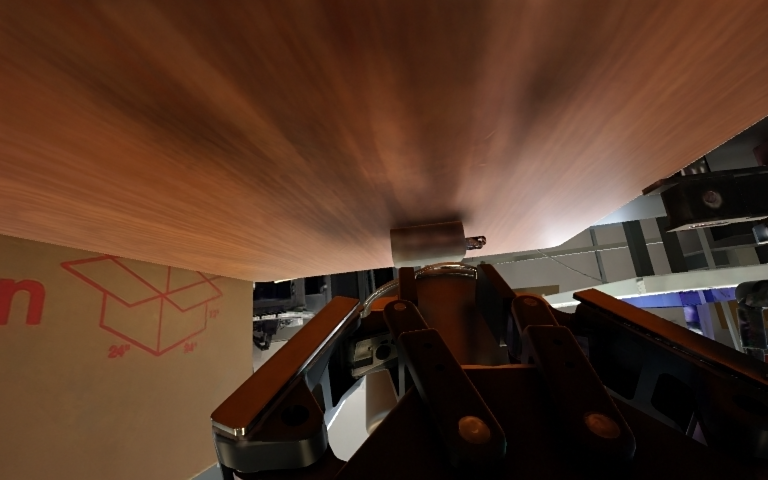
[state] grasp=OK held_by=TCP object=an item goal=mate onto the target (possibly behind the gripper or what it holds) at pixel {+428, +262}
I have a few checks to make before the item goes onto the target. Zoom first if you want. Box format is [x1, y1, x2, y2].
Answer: [340, 190, 590, 440]
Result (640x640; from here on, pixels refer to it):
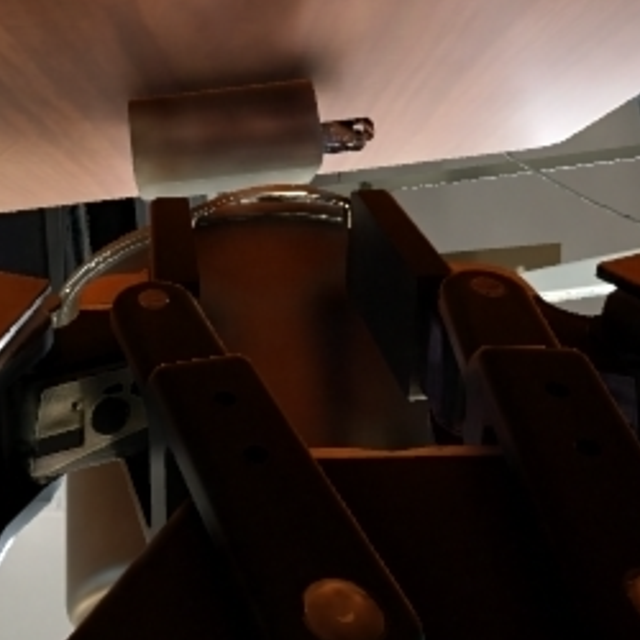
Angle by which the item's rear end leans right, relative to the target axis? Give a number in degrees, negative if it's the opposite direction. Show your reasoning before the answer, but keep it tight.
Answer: Leading end at (242,315)
10 mm back along its center line: (248,352)
If it were straight, that would be at (247,356)
The difference has a component of 0.8 px right
At about 4.08 px/mm, that's 0.8 / 4.08 = 0.2 mm
Its rear end leans asin(0.2 / 10) = 1° that way, so its leading end points left
Answer: 1
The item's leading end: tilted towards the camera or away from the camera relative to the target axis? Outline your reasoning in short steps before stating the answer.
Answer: If it were straight, the item would be seen about 89° from end-on
It's seen about 62° from end-on
Its rear end leans 89 - 62 = 27° towards the camera, so its leading end points away from the camera
Answer: away
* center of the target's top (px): (226,185)
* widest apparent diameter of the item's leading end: 390 px
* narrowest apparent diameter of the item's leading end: 196 px
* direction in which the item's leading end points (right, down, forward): [-0.03, -0.75, 0.66]
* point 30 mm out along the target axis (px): (241,299)
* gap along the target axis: 34.1 mm
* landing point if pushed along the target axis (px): (225,182)
